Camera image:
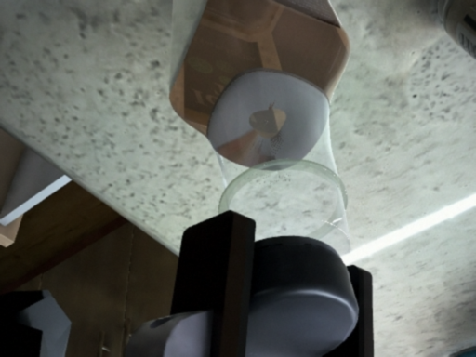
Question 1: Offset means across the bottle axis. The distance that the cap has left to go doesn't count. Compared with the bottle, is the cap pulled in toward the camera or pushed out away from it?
Pushed out

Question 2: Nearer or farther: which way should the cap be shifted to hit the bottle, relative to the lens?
Nearer

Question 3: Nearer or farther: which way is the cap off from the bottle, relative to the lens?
Farther

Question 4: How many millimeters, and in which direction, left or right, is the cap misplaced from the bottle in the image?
7.3 mm, left

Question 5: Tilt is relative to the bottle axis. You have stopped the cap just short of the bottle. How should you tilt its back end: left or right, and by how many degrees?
Left, 4°

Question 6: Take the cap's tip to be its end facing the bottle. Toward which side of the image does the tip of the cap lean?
Left

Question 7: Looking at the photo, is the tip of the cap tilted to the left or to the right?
To the left.
